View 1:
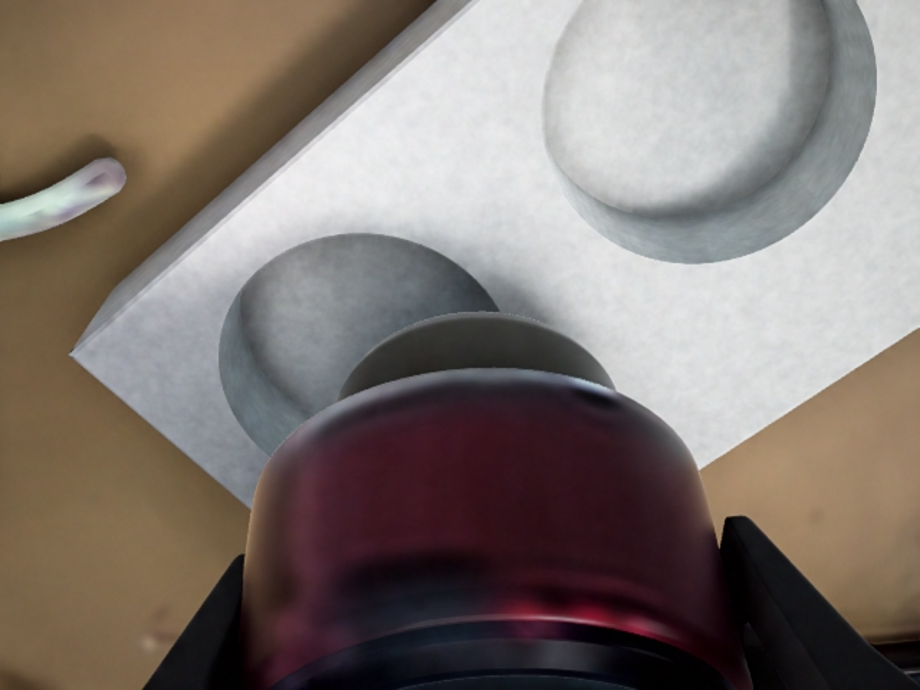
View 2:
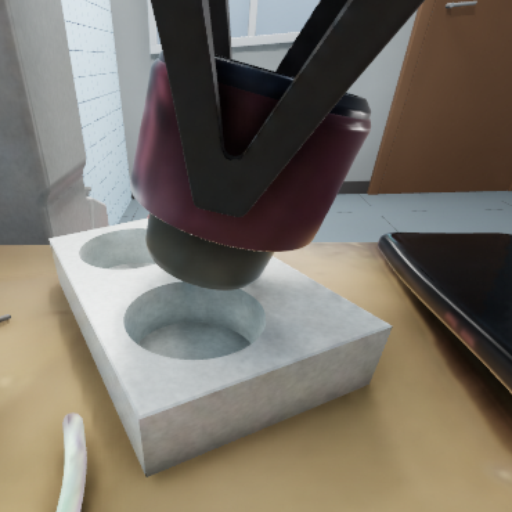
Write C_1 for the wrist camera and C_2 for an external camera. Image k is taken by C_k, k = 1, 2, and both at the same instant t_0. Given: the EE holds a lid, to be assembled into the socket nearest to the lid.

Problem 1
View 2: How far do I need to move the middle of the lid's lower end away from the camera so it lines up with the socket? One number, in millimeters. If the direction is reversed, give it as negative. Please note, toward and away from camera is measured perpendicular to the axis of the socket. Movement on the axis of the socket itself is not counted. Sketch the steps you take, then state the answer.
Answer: View 2: leading end at (201, 259), socket at (193, 314)
View 1: leading end at (476, 405), socket at (367, 371)
Let g be the gap along the axis, d the offset away from view 2's camera, and s the offset to the right in view 2
s ≈ 3.0 mm
In view 2 it looks 22.3 mm out along the axis: 0.83 g + 0.56 d - 0.01 s = 22.3
In view 1 it looks 19.3 mm across the axis (right is positive): 0.94 d + 0.35 s = 19.3
Solving: g = 13.8 mm, d = 19.4 mm
Final answer: -19.4

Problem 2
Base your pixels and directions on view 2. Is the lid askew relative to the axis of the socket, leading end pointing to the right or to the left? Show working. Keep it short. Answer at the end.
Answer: Leading end at (201, 259)
50 mm back along its center line: (247, 125)
If it were straight, that would be at (204, 120)
The difference has a component of 43.9 px to the right
At about 3.11 px/mm, that's 43.9 / 3.11 = 14.1 mm
Its rear end leans asin(14.1 / 50) = 16° that way, so its leading end points to the left
Final answer: left

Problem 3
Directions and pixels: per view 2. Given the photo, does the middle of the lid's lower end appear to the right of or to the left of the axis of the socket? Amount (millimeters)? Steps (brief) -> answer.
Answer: Leading end at (201, 259), socket at (193, 314)
Gap along the axis ≈ 13.9 mm
Pushed straight in, it lands at (201, 289)
Its miss has a component of 7.4 px to the right
Scale that way ≈ 2.43 px/mm
Offset = 7.4 / 2.43 = 3.0 mm
Final answer: right, 3.0 mm

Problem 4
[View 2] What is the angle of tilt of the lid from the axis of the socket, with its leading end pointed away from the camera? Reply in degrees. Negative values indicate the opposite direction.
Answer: 2

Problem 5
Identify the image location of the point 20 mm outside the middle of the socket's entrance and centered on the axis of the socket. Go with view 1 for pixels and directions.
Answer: (360, 430)

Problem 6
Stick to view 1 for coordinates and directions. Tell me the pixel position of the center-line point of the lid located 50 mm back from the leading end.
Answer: (493, 673)

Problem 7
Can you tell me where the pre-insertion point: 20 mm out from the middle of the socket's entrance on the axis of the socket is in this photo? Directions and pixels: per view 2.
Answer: (193, 268)

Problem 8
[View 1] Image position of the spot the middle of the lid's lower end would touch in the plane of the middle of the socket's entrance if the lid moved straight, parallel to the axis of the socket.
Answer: (474, 366)

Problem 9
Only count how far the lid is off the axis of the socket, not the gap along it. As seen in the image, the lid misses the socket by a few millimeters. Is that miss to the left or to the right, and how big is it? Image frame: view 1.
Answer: To the right, 19.6 mm

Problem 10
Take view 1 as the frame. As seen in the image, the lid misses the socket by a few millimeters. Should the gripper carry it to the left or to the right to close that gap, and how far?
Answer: To the left, 19.6 mm

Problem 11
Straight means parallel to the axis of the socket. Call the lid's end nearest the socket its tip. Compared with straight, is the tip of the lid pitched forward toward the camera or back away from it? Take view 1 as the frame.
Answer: The tip is pitched forward toward the camera.

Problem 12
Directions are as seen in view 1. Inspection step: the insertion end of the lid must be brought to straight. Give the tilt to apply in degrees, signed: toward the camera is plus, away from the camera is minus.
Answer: -16°
